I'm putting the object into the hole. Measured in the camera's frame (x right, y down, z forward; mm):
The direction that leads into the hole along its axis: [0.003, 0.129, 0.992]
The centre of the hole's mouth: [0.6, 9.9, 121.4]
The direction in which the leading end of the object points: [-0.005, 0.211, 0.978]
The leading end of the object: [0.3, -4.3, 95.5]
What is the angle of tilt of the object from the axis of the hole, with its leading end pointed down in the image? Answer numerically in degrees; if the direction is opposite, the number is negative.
5
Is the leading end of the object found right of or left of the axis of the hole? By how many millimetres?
Left, 0.2 mm
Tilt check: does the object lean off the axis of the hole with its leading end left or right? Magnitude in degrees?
0 degrees
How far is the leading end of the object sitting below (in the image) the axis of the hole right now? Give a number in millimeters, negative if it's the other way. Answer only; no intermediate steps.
-10.7
